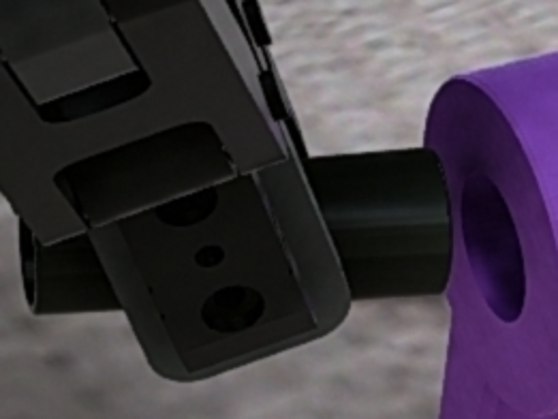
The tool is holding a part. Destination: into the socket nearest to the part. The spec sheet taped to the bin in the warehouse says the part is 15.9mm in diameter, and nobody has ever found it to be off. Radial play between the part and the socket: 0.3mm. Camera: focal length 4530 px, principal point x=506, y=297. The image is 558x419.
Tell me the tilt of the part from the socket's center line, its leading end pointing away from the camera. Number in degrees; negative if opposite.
-7

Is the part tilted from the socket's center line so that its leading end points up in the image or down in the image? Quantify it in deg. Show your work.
Leading end at x=436, y=221
30 mm back along its center line: x=157, y=242
If it were straight, that would be at x=173, y=287
The difference has a component of 47.5 px up in the image
At about 9.59 px/mm, that's 47.5 / 9.59 = 5.0 mm
Its back end leans asin(5.0 / 30) = 10° that way, so its leading end points down in the image
Final answer: 10° down
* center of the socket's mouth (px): x=492, y=247
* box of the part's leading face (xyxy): [419, 146, 454, 295]
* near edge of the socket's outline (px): x=519, y=240
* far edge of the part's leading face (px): x=421, y=227
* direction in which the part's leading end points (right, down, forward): [0.97, -0.08, 0.23]
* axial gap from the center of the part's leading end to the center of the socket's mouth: 5.6 mm
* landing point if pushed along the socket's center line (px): x=484, y=209
